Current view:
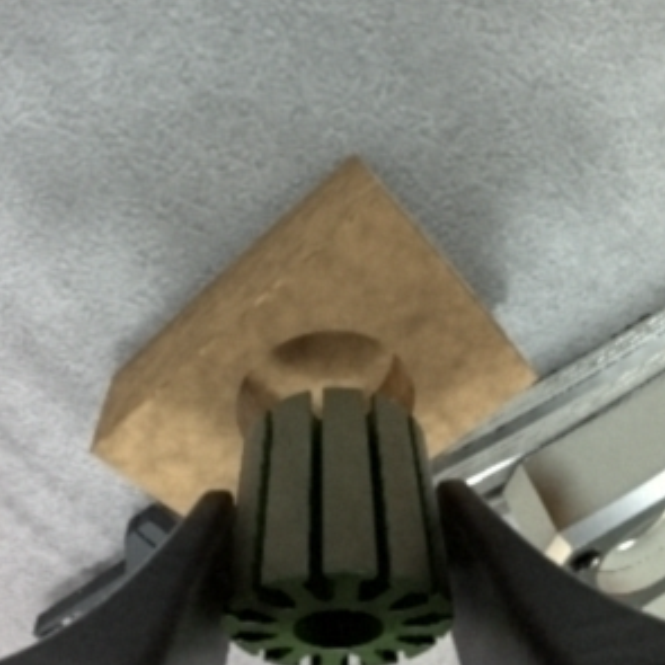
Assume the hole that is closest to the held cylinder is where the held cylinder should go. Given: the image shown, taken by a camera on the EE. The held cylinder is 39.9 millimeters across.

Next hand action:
Tilt the held cylinder's rear end 7° to the right and 5° nearer to the camera, pivoting on its leading end. Shift the held cylinder 2 mm further from the camera. Then push it straight in.
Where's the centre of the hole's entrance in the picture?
[326, 409]
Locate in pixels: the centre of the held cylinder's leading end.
[334, 455]
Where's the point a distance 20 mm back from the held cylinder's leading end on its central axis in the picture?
[336, 529]
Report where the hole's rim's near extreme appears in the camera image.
[310, 332]
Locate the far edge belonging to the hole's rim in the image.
[339, 474]
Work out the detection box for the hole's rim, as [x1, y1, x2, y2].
[235, 330, 415, 476]
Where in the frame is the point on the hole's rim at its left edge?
[237, 427]
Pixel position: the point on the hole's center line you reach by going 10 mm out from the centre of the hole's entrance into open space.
[331, 435]
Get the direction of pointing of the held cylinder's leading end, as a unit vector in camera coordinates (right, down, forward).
[0.02, -0.57, 0.82]
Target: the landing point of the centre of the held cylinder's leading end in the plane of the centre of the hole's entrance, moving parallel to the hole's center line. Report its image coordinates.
[324, 404]
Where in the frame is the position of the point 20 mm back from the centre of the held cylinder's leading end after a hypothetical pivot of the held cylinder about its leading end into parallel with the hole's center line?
[348, 522]
